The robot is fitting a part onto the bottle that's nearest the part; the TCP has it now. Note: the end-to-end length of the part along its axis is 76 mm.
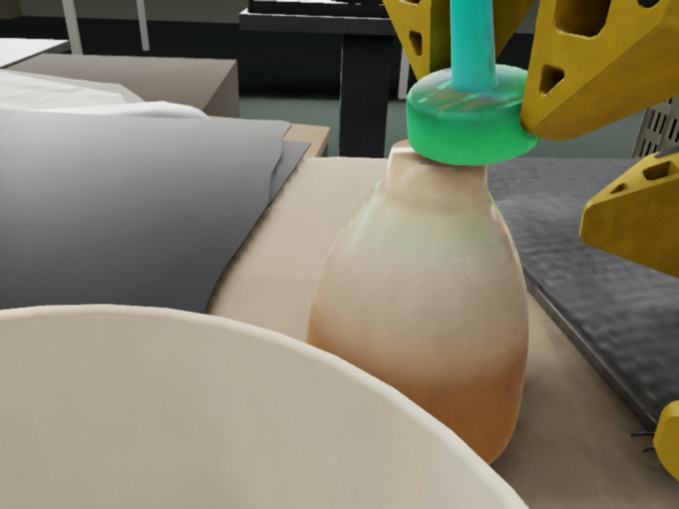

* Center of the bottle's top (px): (438, 152)
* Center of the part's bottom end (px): (473, 135)
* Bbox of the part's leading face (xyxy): [407, 108, 542, 168]
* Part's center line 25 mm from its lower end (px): (474, 30)
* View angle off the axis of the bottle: 72.1 degrees
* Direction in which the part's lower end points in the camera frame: [0.14, 0.79, 0.60]
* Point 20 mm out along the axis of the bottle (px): (448, 70)
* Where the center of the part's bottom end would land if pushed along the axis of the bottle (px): (470, 157)
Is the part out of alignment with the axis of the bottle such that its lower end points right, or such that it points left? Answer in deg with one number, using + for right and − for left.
7.8
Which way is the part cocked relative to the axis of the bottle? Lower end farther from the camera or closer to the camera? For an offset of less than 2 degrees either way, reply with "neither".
Farther
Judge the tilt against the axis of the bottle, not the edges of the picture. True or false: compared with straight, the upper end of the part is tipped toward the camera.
True
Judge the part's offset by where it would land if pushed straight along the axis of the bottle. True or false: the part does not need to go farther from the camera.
False
